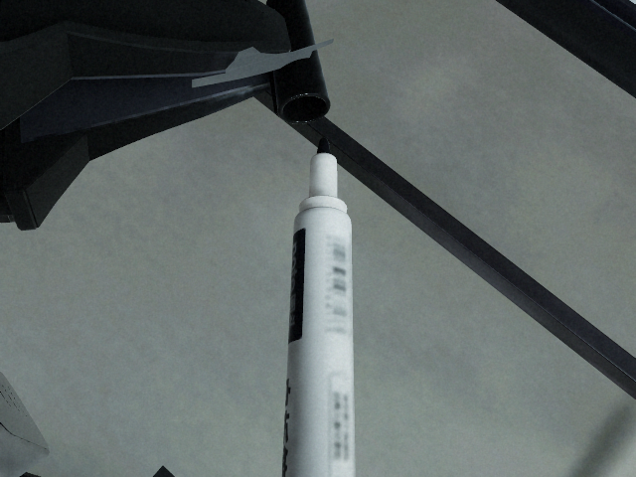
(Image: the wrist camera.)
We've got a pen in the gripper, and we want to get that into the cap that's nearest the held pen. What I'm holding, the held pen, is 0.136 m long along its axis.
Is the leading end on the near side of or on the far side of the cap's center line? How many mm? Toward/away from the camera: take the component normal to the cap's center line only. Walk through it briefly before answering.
Leading end at (323,138), cap at (304,110)
Gap along the axis ≈ 4.1 mm
Pushed straight in, it lands at (321,125)
Its miss has a component of 18.6 px to the far side
Scale that way ≈ 1.95 px/mm
Offset = 18.6 / 1.95 = 9.5 mm
=> 9.5 mm to the far side
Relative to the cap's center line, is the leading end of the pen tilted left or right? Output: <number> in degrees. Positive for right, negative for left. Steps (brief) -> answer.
Leading end at (323,138)
50 mm back along its center line: (321,305)
If it were straight, that would be at (356,310)
The difference has a component of 33.6 px left
At about 4.07 px/mm, that's 33.6 / 4.07 = 8.3 mm
Its tail end leans asin(8.3 / 50) = 10° that way, so its leading end points right
=> 10
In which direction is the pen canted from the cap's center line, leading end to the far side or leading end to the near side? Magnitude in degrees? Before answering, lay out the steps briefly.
If it were straight, the pen would be seen about 60° from end-on
It's seen about 52° from end-on
Its tail end leans 60 - 52 = 8° to the near side, so its leading end points to the far side
=> 8 deg to the far side
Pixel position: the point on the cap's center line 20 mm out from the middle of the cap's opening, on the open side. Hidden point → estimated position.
(316,176)
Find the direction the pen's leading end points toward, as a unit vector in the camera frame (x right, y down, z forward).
[0.02, -0.89, 0.46]
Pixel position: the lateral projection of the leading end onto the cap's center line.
(306,123)
